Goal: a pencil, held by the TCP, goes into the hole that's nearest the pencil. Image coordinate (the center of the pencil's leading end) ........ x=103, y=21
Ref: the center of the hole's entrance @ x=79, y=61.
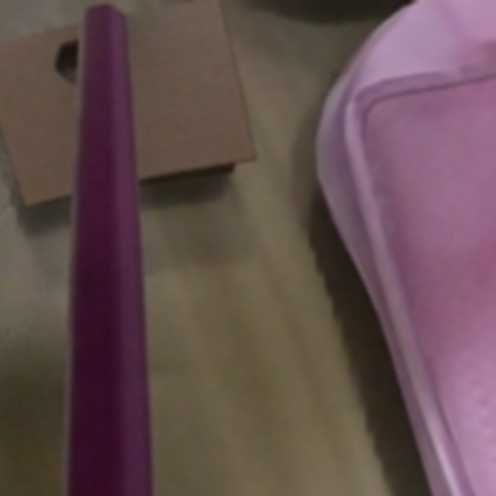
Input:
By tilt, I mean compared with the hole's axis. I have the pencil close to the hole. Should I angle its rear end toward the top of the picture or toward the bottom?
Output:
Top

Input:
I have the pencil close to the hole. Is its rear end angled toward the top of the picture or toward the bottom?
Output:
Bottom

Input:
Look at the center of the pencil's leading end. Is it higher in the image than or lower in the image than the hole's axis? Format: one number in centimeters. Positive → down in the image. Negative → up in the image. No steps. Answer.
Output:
-0.76

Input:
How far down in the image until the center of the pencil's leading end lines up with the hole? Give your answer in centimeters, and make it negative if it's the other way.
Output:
0.76

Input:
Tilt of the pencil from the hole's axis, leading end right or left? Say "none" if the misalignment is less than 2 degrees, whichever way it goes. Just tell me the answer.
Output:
none

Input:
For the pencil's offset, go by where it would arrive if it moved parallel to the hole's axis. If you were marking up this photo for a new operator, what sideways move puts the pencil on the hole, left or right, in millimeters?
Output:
Left, 4.3 mm

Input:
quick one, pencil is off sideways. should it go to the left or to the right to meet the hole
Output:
to the left

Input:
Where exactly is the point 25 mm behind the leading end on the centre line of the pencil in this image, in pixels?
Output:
x=103, y=70

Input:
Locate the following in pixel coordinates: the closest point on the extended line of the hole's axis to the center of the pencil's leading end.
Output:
x=78, y=58

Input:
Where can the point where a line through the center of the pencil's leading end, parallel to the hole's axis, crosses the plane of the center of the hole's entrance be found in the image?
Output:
x=102, y=26

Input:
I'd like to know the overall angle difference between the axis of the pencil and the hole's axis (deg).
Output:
26 degrees
